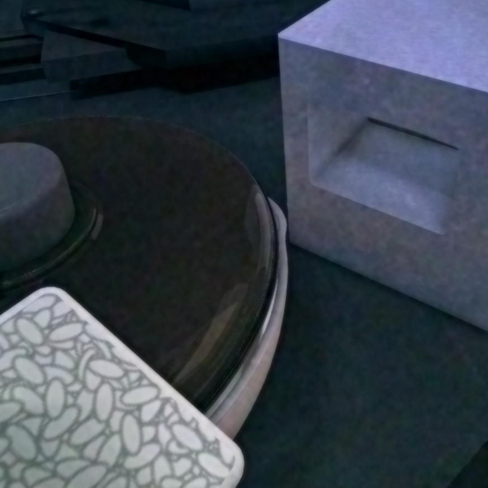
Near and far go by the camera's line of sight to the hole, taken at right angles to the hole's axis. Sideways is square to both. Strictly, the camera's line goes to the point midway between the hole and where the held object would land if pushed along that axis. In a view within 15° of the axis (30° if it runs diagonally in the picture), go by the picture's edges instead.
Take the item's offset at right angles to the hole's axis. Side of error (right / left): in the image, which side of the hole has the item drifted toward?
Left
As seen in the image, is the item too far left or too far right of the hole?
Too far left
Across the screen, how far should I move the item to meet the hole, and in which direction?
6.9 mm to the right
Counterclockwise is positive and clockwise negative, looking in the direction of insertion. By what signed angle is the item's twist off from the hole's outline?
-21°
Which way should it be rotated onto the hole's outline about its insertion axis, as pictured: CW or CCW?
CCW
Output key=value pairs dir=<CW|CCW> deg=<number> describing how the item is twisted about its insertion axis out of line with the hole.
dir=CW deg=21
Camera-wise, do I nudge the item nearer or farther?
farther
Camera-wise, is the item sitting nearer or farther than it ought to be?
nearer
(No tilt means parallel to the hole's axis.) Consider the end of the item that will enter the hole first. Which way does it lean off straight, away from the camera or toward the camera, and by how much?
Away from the camera, 9°
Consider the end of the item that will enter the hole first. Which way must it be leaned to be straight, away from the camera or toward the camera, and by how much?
Toward the camera, 9°
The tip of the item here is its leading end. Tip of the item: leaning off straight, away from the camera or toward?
Away
